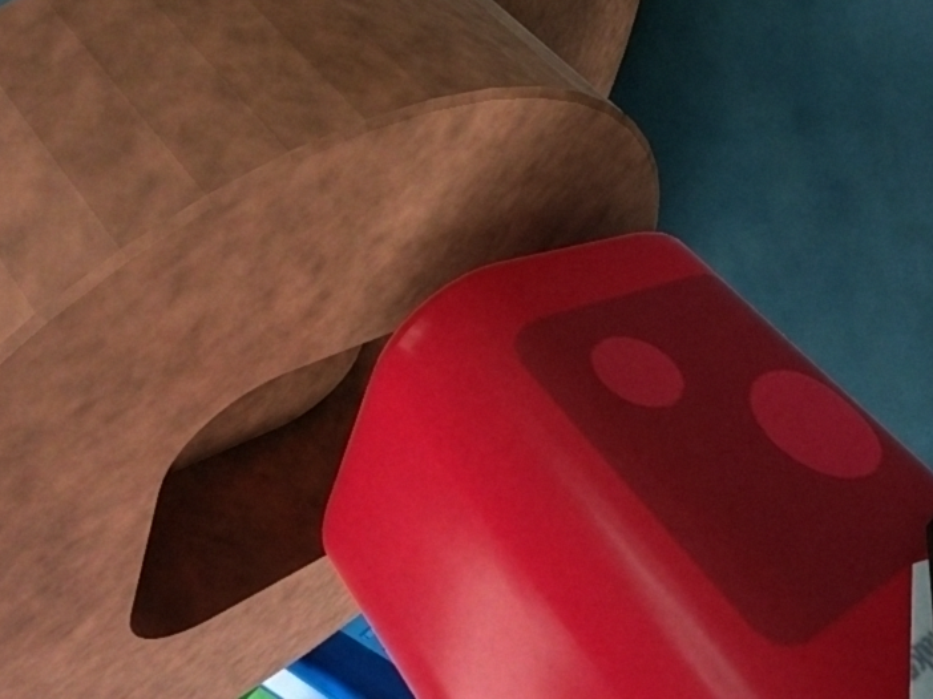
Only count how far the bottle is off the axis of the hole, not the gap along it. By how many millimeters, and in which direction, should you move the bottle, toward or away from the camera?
5 mm away from the camera
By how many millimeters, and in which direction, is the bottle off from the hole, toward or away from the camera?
5 mm toward the camera
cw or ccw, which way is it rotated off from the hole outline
cw
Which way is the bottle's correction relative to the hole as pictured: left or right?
Left
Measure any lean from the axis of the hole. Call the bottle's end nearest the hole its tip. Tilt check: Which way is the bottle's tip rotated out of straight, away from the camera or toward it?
The tip is rotated 6.4° away from the camera.
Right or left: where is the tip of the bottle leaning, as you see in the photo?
right
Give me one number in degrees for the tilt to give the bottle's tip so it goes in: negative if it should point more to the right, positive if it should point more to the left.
+2.3°
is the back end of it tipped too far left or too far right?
left
